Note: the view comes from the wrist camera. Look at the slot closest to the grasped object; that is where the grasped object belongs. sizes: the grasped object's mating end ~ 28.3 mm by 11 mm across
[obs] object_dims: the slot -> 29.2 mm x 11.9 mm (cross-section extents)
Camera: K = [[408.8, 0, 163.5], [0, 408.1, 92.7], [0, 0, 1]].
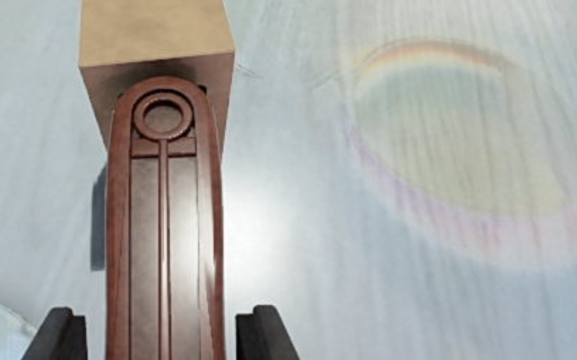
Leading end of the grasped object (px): (163, 85)
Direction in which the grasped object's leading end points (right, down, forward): [-0.01, -0.78, 0.62]
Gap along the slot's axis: 4.6 mm
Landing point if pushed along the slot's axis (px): (162, 73)
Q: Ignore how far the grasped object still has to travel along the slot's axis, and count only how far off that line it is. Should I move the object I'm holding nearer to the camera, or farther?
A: I should move it farther.
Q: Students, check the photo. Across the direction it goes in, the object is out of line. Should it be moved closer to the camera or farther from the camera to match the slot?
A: Farther
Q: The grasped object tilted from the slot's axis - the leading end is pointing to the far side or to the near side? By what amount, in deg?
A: 1° to the far side
